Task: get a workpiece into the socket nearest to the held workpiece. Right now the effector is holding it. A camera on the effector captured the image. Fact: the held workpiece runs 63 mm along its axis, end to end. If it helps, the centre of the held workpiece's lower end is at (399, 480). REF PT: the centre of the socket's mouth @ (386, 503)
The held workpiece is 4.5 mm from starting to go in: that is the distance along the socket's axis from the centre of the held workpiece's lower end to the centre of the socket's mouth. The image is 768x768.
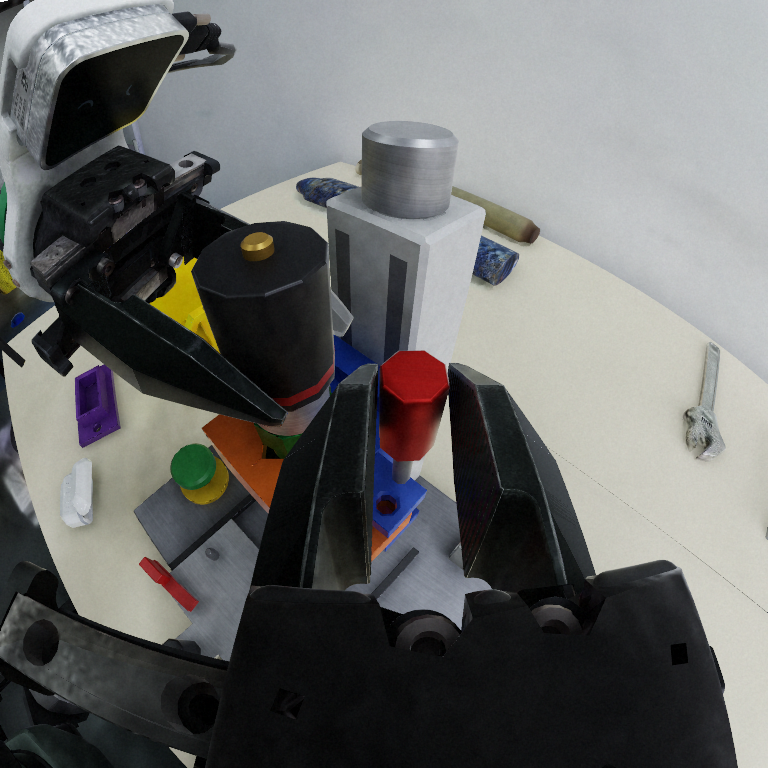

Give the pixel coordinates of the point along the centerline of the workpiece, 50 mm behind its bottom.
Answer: (410, 406)

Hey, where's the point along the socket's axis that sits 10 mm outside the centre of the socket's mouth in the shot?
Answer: (388, 493)

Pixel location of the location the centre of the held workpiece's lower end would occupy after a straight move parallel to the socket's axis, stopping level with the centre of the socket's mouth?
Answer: (399, 485)

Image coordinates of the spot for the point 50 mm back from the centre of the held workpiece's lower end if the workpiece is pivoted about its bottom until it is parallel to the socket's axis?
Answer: (415, 399)

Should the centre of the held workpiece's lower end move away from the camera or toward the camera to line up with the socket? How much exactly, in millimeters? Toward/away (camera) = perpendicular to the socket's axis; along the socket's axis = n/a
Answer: Toward, 7.7 mm

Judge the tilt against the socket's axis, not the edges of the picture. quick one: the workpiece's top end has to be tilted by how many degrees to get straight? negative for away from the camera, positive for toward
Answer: -3°

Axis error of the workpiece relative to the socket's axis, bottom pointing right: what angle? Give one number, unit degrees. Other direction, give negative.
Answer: 1

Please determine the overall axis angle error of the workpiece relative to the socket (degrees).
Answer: 3 deg
